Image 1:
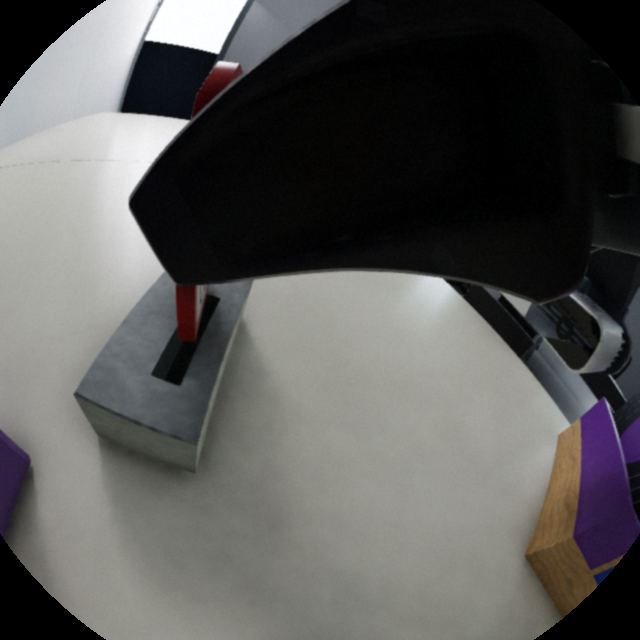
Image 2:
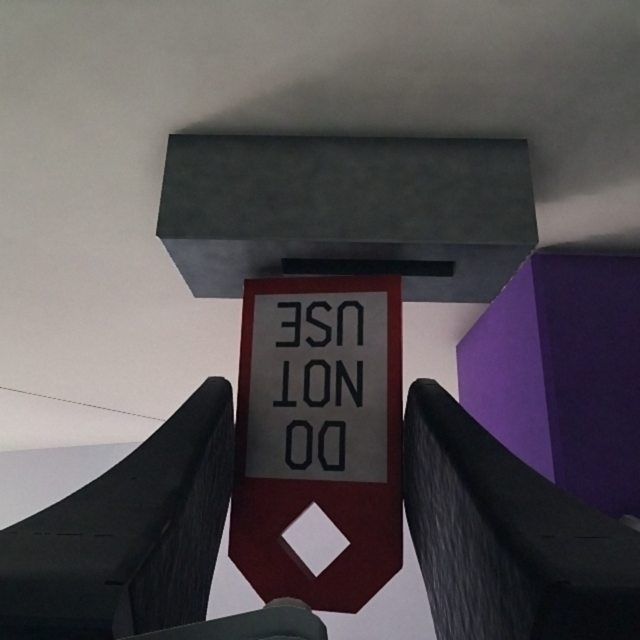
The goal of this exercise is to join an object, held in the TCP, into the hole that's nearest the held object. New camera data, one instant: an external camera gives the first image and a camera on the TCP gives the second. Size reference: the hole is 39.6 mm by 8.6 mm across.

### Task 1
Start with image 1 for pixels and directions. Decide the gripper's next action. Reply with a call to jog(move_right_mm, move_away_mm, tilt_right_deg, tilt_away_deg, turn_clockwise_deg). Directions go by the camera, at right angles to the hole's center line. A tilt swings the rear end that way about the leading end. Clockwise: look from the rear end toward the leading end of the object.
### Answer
jog(-1.2, -10.7, 6, -2, 11)
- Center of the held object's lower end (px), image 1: [197, 302]
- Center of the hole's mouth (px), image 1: [189, 330]
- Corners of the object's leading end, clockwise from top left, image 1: [199, 273], [212, 275], [195, 342], [178, 340]
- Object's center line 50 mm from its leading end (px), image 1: [215, 141]
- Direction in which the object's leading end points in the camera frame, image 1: [-0.29, 0.76, 0.59]
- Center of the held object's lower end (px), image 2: [322, 279]
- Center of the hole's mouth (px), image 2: [369, 267]
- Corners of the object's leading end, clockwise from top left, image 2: [243, 278], [401, 273], [402, 280], [250, 284]
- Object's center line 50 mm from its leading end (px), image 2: [315, 508]
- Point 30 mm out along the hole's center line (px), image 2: [370, 399]
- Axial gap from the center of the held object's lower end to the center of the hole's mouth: 2 mm
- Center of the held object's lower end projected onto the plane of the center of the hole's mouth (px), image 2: [322, 270]
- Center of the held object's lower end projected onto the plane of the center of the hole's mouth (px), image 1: [196, 307]
